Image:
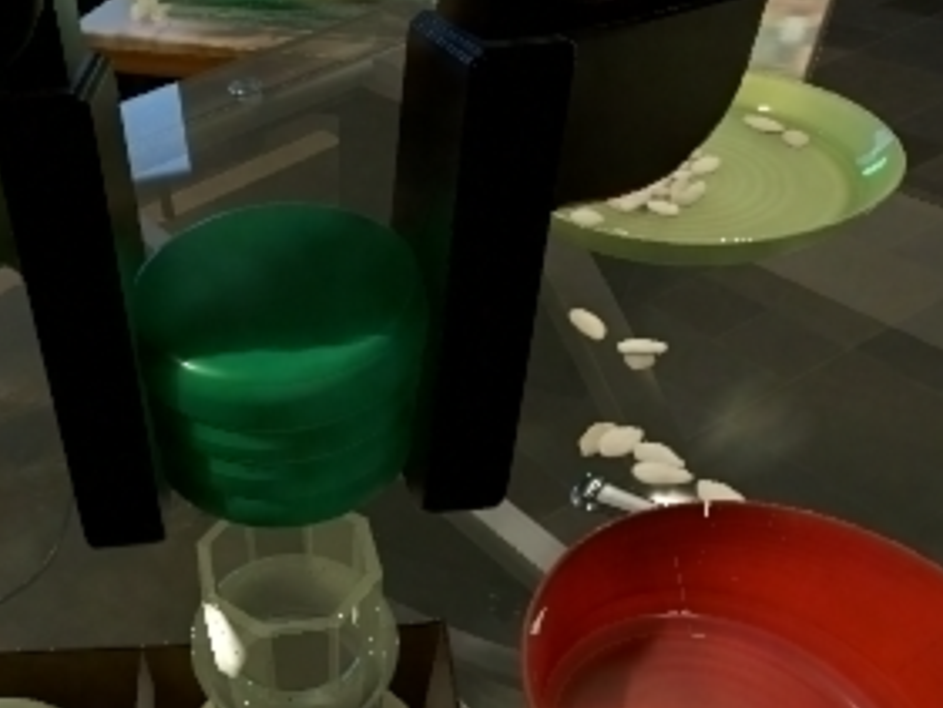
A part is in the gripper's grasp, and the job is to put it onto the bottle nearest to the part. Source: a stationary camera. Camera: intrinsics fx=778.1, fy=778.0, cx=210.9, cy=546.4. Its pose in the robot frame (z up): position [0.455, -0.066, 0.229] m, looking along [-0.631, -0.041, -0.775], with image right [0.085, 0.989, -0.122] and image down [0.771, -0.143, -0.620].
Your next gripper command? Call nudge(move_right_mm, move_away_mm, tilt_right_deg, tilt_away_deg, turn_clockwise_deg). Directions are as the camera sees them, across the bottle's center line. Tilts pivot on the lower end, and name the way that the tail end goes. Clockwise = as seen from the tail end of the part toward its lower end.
nudge(-0.5, -5.9, -1, 2, 0)

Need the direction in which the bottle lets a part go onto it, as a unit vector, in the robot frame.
[0.00, 0.00, -1.00]

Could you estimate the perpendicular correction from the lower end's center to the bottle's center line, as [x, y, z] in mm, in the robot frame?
[5.9, -1.0, 0.0]

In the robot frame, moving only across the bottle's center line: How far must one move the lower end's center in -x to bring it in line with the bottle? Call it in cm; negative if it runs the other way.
-0.59

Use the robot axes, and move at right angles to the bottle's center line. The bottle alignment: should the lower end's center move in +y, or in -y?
-y

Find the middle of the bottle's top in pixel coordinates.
[286, 558]

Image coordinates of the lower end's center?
[281, 431]

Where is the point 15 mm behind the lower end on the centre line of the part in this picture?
[274, 304]

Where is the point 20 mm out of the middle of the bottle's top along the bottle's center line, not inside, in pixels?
[275, 419]

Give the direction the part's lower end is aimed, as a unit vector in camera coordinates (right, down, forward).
[0.11, 0.59, 0.80]

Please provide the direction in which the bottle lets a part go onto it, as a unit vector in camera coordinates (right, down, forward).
[0.12, 0.62, 0.77]

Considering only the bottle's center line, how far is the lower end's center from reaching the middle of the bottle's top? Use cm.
1.29 cm

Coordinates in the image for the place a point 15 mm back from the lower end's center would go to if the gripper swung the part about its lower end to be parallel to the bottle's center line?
[272, 301]

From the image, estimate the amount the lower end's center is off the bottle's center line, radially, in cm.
0.60 cm
